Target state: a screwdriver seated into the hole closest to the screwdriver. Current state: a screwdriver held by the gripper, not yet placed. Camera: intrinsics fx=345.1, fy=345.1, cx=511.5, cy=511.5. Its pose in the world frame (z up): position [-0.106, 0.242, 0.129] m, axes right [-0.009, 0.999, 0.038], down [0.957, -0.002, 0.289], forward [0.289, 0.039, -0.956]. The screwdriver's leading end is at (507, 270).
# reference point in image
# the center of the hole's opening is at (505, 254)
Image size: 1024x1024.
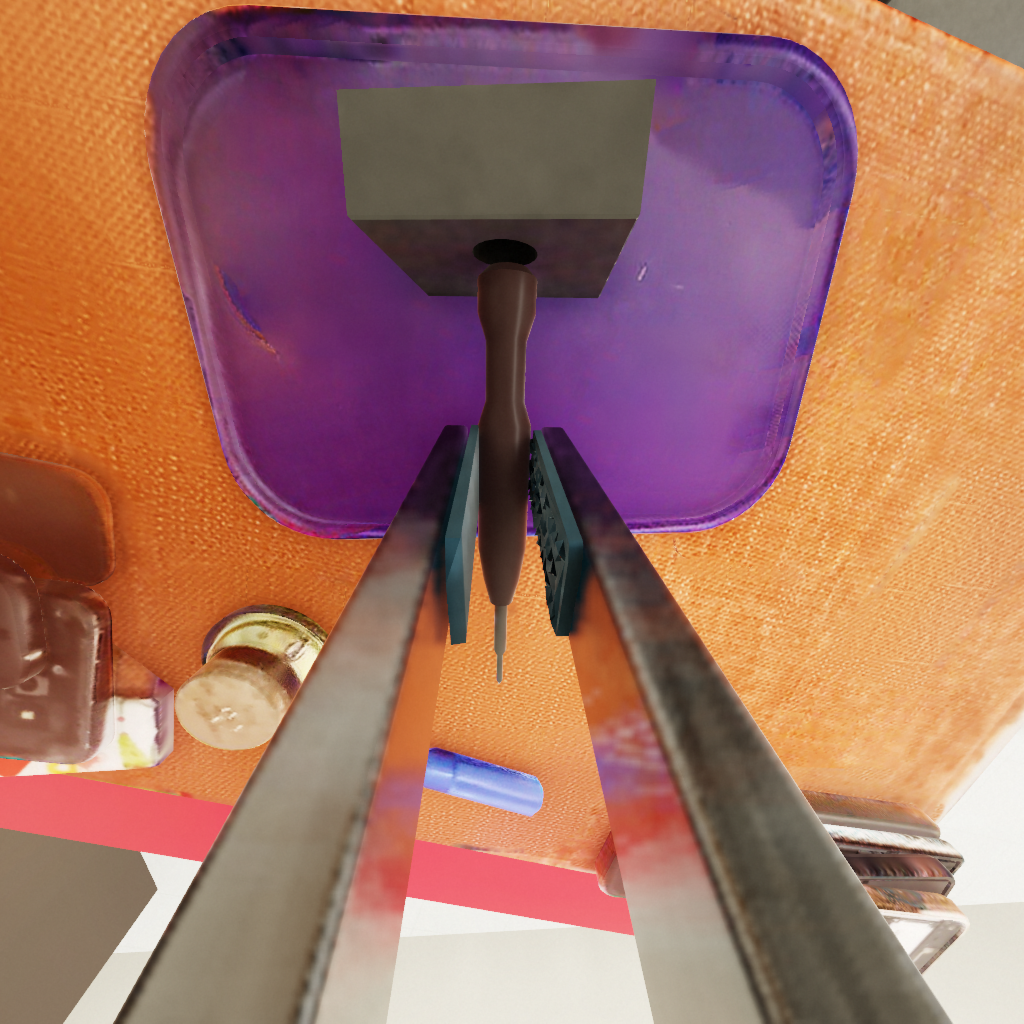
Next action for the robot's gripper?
Shift the screwdriver 1 mm left and 2 mm towards the camera. Then push it straight in.

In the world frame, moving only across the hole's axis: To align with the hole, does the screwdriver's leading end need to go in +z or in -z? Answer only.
+z

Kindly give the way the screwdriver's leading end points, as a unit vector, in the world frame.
[-1.00, 0.02, 0.01]

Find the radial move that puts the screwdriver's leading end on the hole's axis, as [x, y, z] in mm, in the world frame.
[0.0, -0.7, 1.8]

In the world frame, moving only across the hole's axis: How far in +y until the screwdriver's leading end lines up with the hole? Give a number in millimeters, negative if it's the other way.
-1

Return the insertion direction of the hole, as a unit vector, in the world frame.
[-1.00, 0.03, 0.00]

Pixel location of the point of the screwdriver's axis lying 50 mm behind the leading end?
(503, 481)

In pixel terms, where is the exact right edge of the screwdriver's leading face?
(535, 271)

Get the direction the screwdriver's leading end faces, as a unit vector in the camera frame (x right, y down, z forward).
[0.03, -0.96, -0.29]

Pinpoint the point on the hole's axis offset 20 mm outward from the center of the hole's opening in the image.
(502, 351)

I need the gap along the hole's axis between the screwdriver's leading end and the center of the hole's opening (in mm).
3 mm

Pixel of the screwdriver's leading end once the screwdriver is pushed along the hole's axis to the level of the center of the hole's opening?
(508, 257)

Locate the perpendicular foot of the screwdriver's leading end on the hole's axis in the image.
(504, 267)
